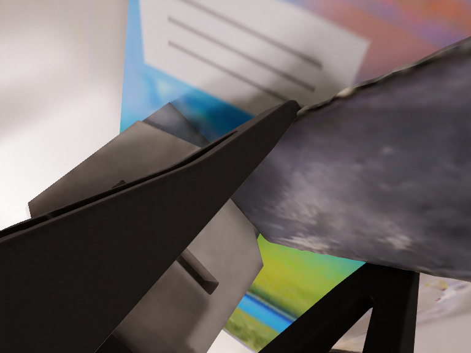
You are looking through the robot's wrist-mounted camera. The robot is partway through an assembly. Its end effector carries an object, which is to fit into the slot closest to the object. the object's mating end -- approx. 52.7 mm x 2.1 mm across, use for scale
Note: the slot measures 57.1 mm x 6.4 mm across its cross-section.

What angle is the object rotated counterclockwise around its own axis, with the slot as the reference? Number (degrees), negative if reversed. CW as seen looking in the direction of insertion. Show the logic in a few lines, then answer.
Across its leading end, its midline runs from [197, 158] to [268, 240]
Matched to the slot, that would run from [197, 157] to [267, 241]
So it's rolled about 1° counterclockwise
Final answer: 1
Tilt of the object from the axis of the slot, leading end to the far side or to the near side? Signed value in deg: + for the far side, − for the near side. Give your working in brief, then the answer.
Leading end at [234, 201]
50 mm back along its center line: [309, 197]
If it were straight, that would be at [322, 180]
The difference has a component of 14.0 px to the near side
At about 2.14 px/mm, that's 14.0 / 2.14 = 6.5 mm
Its rear end leans asin(6.5 / 50) = 7° that way, so its leading end points to the far side
Final answer: 7
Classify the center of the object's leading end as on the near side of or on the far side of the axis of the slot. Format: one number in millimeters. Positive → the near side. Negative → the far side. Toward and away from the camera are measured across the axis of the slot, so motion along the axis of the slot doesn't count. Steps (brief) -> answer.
Leading end at [234, 201], slot at [168, 240]
Gap along the axis ≈ 1.1 mm
Pushed straight in, it lands at [232, 201]
Its miss has a component of 69.8 px to the far side
Scale that way ≈ 2.13 px/mm
Offset = 69.8 / 2.13 = 32.8 mm
Final answer: -32.8
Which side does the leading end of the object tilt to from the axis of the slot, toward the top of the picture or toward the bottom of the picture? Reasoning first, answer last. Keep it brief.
Leading end at [234, 201]
50 mm back along its center line: [309, 197]
If it were straight, that would be at [322, 180]
The difference has a component of 14.3 px toward the bottom of the picture
At about 3.2 px/mm, that's 14.3 / 3.2 = 4.5 mm
Its rear end leans asin(4.5 / 50) = 5° that way, so its leading end points toward the top of the picture
Final answer: Up
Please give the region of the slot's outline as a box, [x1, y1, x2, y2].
[109, 178, 219, 296]
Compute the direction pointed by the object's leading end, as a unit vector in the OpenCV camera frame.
[-0.47, 0.09, 0.88]
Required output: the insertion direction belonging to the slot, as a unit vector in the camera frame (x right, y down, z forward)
[-0.56, 0.19, 0.80]
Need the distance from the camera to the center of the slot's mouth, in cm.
13.1 cm
